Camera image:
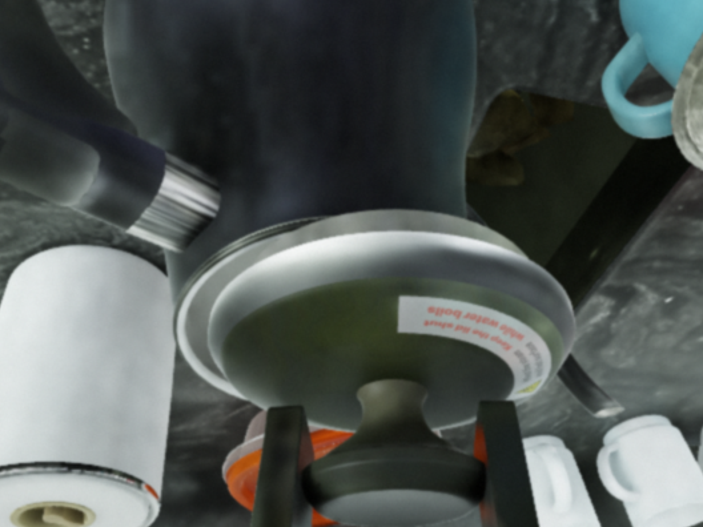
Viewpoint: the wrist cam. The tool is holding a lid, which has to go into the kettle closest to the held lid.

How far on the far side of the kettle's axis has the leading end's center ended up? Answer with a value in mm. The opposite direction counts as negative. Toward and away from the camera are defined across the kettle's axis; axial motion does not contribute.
-19
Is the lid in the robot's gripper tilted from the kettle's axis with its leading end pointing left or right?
Right
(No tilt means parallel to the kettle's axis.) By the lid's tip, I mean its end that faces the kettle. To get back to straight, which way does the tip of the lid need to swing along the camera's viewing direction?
Away from the camera
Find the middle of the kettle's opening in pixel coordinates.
(330, 331)
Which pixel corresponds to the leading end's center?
(389, 301)
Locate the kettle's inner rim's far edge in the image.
(346, 401)
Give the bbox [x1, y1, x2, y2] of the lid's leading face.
[242, 208, 536, 365]
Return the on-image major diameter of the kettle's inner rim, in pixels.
285 px
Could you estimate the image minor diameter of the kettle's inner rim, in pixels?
171 px
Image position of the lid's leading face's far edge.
(396, 365)
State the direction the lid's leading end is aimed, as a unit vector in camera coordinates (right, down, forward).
[-0.01, -0.82, 0.57]
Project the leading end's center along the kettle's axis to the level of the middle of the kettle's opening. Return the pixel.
(384, 276)
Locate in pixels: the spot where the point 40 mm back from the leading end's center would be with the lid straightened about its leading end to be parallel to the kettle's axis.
(422, 459)
